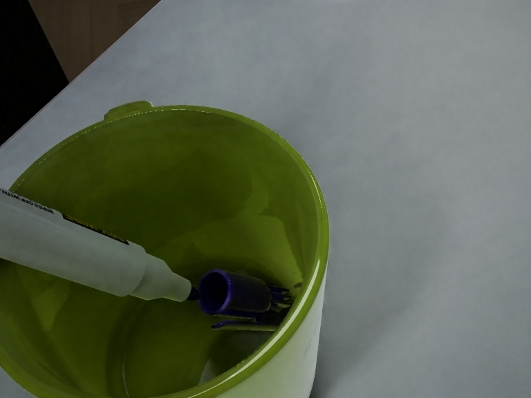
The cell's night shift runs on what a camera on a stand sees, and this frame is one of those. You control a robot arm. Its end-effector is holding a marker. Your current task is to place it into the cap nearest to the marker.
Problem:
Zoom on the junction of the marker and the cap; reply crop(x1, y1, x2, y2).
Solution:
crop(130, 250, 250, 370)
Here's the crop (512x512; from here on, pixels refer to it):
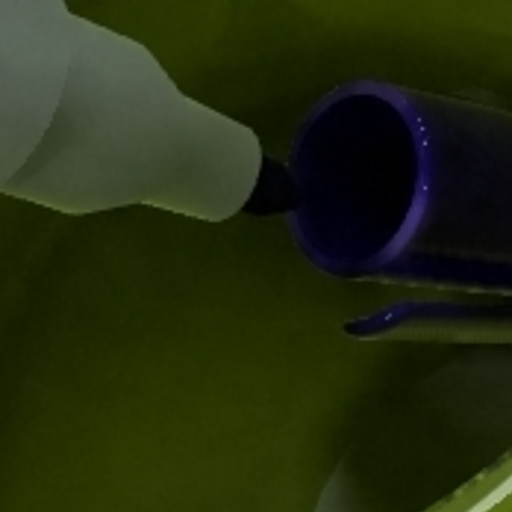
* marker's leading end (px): (298, 199)
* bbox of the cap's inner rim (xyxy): [292, 94, 416, 263]
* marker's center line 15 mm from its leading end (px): (148, 143)
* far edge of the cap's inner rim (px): (293, 168)
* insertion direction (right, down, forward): [0.58, 0.26, 0.77]
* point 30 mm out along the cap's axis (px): (60, 128)
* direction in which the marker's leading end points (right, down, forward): [0.61, 0.40, 0.68]
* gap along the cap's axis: 0.0079 m
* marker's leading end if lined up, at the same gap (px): (284, 165)
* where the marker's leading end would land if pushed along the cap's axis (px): (367, 210)

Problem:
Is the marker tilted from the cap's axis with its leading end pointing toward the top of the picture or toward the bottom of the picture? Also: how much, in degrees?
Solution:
down, 9 deg

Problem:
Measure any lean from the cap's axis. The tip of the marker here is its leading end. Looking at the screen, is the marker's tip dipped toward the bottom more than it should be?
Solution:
Yes

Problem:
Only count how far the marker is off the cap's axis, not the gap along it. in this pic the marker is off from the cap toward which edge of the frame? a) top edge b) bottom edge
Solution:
b

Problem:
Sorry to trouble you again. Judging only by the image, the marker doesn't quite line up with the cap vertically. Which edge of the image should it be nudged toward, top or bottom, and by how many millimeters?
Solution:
Top, 2.3 mm

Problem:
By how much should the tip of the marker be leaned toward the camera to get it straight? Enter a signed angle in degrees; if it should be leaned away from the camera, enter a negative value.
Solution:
-4°

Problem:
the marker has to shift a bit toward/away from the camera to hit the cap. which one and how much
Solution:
away, 2.1 mm
